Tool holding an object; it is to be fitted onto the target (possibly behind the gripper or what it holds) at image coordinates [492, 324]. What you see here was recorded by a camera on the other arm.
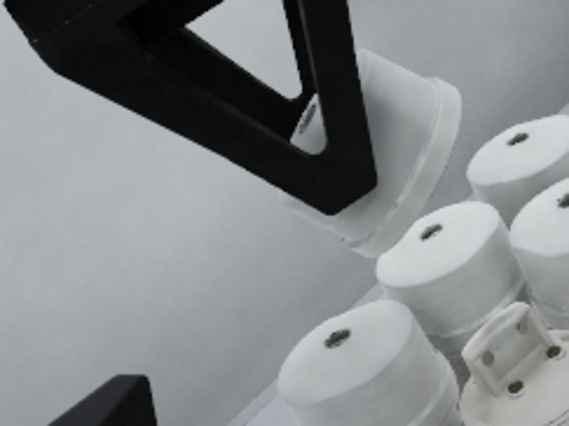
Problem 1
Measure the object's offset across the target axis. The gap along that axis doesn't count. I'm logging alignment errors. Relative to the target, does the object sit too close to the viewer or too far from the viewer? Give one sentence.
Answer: It sits too far from the viewer.
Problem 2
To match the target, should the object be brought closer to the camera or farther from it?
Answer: Closer
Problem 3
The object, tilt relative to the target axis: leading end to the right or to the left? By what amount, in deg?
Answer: right, 33 deg
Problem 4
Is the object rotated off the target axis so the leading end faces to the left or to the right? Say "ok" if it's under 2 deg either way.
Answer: right
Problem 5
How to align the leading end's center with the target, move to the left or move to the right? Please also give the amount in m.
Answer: right, 0.0001 m
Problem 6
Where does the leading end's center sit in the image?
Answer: (410, 170)
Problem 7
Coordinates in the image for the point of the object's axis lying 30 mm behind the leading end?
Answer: (311, 120)
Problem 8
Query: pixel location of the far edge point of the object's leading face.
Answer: (395, 142)
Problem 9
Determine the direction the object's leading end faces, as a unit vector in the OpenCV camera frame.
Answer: [0.82, 0.46, 0.33]
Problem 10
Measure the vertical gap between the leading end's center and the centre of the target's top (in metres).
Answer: 0.0521 m
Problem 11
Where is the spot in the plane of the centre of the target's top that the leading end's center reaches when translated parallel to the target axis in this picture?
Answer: (490, 321)
